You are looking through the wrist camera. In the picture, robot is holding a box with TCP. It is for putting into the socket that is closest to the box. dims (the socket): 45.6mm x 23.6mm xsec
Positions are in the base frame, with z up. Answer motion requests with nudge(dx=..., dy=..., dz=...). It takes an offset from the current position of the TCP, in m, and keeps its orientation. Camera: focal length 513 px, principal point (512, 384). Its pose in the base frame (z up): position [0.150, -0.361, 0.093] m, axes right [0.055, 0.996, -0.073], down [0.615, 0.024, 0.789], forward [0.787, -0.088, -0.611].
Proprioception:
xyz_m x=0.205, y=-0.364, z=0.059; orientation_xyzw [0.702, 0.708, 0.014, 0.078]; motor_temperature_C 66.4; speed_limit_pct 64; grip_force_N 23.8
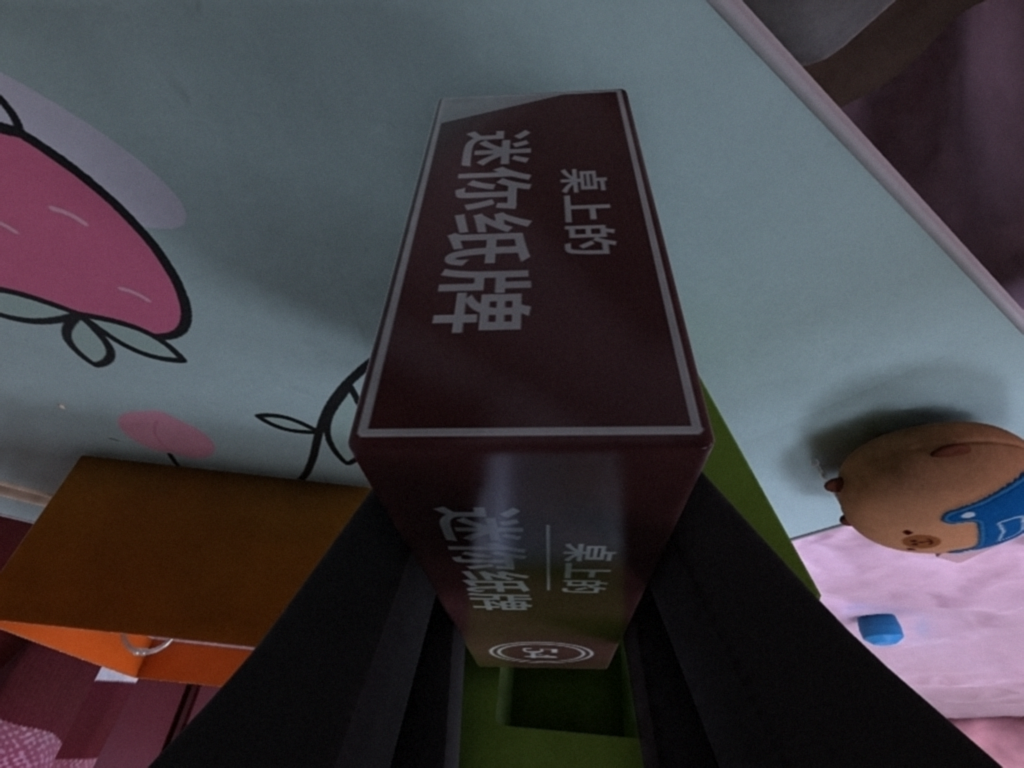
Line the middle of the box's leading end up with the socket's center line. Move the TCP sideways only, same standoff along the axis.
nudge(dx=0.000, dy=0.006, dz=0.004)

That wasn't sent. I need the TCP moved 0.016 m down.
nudge(dx=0.000, dy=0.000, dz=-0.016)
